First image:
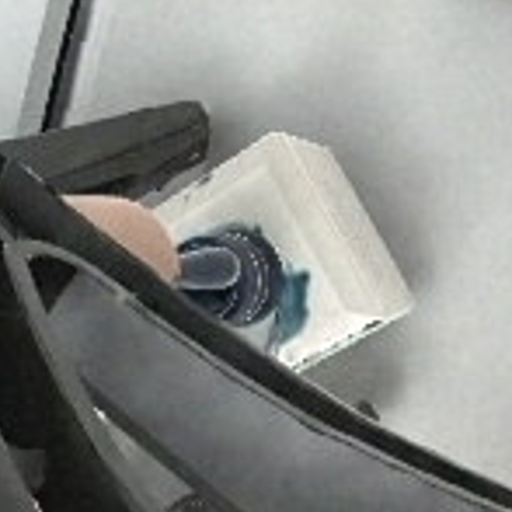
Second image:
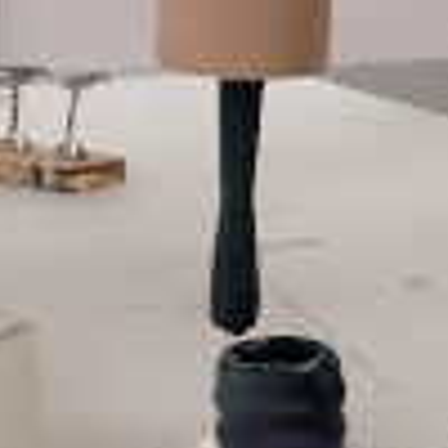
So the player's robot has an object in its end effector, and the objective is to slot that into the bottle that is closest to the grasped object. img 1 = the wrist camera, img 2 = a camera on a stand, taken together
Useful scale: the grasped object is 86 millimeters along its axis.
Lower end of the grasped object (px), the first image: (227, 266)
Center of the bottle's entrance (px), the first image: (200, 282)
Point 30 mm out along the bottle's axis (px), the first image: (77, 298)
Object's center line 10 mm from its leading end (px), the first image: (187, 270)
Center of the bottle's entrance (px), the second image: (277, 351)
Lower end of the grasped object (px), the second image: (233, 332)
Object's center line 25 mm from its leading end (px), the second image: (241, 62)
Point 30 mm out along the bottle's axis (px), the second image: (268, 18)
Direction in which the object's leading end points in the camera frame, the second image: [-0.08, 0.97, 0.21]
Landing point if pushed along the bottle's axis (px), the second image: (233, 346)
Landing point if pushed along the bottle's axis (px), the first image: (231, 266)

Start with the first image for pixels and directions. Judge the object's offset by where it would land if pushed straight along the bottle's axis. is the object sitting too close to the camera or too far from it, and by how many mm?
too close to the camera, 4.3 mm

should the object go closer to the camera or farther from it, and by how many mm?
farther from the camera, 4.3 mm
